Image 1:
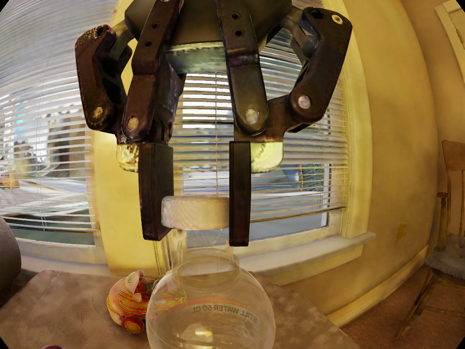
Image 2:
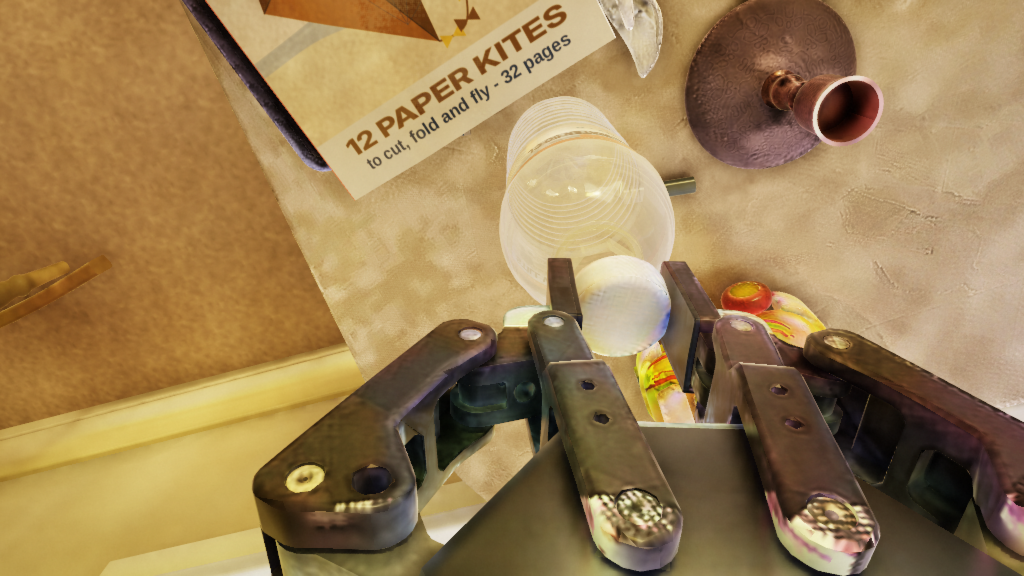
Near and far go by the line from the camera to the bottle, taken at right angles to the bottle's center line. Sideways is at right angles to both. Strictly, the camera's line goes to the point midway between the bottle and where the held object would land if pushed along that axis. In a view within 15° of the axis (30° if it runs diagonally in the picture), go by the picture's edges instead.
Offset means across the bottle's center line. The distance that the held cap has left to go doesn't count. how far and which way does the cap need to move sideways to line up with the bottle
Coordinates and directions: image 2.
2.4 mm left
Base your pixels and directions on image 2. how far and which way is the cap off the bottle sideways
2.4 mm right
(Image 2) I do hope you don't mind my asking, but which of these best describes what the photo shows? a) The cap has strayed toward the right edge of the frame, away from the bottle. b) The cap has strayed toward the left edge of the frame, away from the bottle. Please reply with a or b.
a
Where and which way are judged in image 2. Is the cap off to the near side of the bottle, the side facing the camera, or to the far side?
far
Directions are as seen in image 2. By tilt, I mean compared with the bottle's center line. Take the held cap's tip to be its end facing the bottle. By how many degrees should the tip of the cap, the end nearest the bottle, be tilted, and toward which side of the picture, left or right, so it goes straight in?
3.2° to the left
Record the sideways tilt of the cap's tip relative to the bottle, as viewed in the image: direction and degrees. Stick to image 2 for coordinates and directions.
Right, 3.2°
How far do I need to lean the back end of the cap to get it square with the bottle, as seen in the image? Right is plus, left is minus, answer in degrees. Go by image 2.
3.2°
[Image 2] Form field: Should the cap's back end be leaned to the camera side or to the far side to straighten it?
The back end should be leaned 7.5° to the camera side.
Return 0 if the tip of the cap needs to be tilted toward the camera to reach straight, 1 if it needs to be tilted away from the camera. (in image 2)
1
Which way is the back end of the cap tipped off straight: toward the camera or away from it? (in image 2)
The back end is tipped away from the camera.
